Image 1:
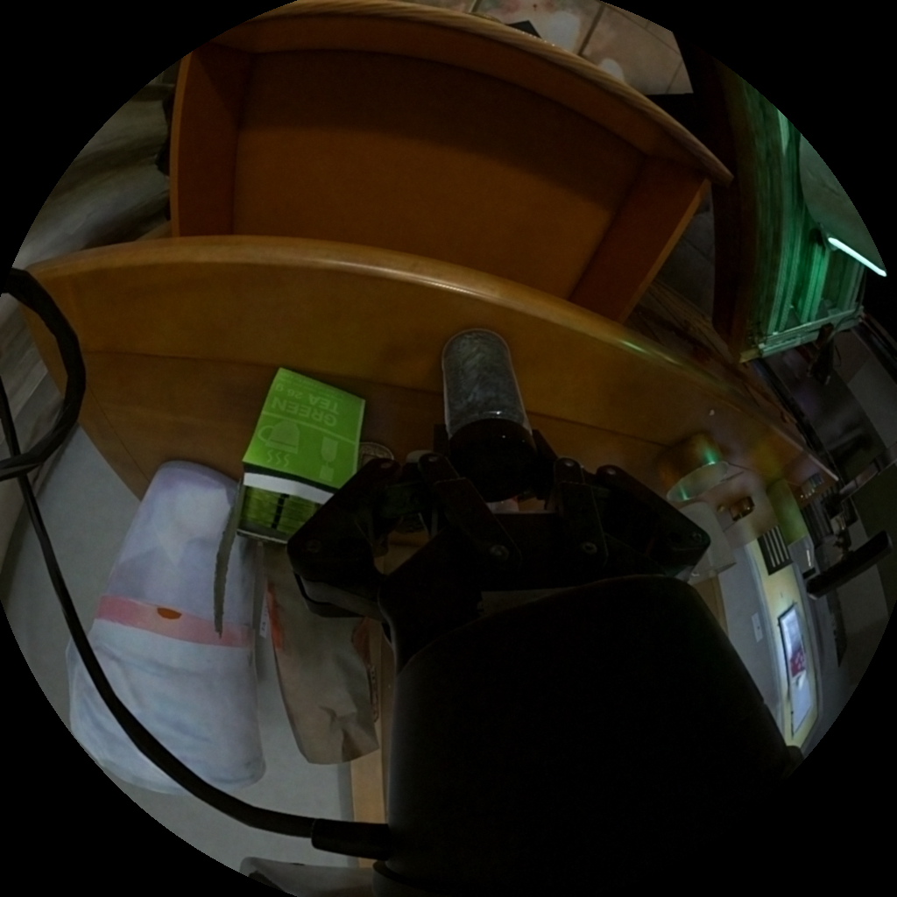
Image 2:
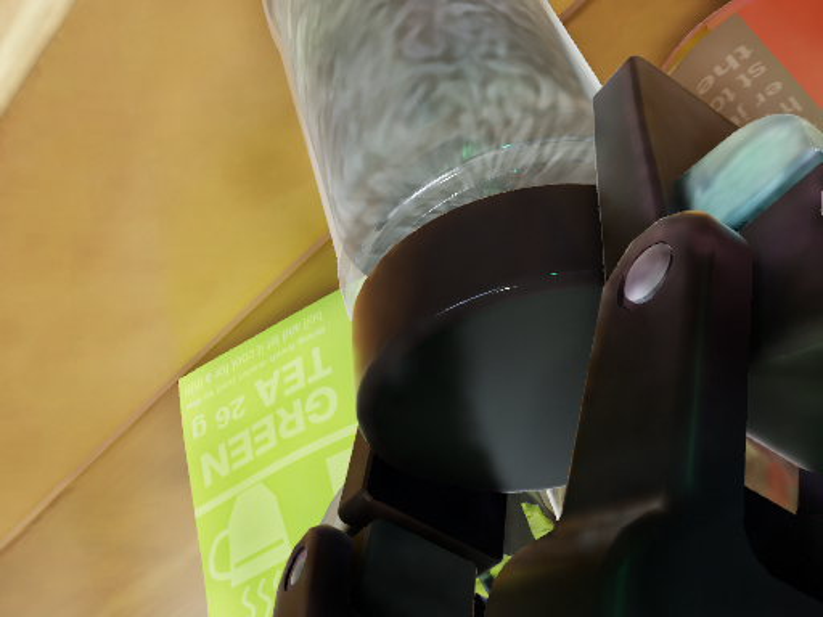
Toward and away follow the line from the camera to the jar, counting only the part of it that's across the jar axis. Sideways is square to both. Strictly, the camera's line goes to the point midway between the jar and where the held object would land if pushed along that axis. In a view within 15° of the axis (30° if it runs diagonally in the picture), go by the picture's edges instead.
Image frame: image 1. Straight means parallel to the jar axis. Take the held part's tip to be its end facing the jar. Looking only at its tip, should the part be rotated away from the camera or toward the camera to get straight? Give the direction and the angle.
Toward the camera, 11°

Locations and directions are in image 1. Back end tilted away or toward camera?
toward
